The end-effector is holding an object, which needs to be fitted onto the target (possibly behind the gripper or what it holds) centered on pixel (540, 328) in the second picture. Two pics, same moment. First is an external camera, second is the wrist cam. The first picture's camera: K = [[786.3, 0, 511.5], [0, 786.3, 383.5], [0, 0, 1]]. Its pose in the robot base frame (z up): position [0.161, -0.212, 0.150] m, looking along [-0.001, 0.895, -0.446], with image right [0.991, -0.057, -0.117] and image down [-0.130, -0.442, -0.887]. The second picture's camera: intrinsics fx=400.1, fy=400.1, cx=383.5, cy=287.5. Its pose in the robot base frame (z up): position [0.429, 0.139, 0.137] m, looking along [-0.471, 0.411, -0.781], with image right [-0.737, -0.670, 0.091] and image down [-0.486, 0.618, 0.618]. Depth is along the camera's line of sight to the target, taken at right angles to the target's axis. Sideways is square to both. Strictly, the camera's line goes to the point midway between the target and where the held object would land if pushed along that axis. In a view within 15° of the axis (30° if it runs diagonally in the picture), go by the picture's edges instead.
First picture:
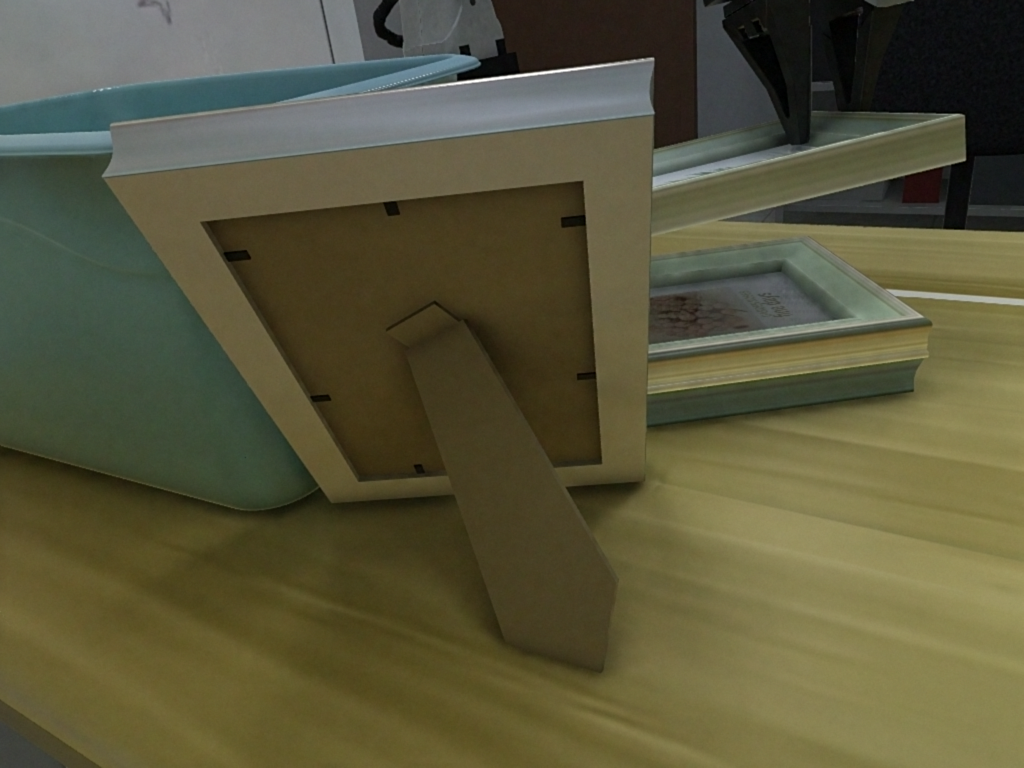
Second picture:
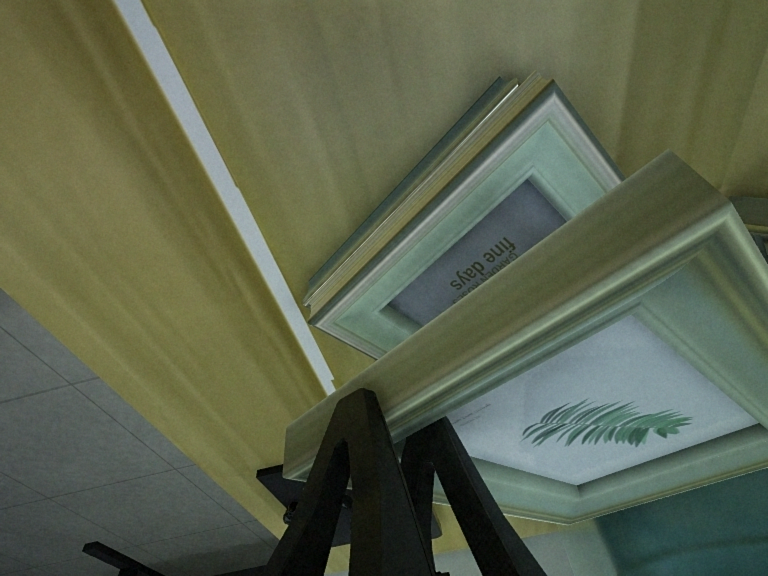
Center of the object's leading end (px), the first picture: (694, 195)
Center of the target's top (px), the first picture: (684, 292)
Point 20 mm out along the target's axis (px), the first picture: (684, 257)
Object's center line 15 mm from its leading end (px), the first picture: (690, 166)
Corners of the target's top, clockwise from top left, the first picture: (503, 274), (808, 234), (930, 317), (517, 371)
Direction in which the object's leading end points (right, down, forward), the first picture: [0.22, 0.91, 0.34]
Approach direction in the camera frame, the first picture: [0.12, 0.89, 0.45]
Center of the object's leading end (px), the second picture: (581, 409)
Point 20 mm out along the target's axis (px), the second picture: (556, 357)
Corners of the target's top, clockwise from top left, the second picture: (310, 326), (557, 86), (737, 331), (532, 445)
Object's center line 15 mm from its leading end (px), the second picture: (597, 445)
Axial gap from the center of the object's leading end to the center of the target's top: 52 mm
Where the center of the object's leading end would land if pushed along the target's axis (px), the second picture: (533, 323)
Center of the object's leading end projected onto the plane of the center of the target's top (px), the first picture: (695, 291)
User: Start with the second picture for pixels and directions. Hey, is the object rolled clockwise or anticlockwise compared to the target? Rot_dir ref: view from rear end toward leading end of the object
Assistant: Anticlockwise
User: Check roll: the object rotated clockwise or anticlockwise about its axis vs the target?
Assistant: Anticlockwise
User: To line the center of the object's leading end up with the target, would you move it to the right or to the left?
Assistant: Right
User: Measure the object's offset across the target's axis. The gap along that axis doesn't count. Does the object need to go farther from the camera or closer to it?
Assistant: Farther from the camera, by 6 mm.
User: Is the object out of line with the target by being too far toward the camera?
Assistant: Yes
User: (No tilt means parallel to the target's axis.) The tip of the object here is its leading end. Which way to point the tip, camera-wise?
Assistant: Away from the camera.
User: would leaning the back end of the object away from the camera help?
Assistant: no
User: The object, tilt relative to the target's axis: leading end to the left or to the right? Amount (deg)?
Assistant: Right, 4.5°
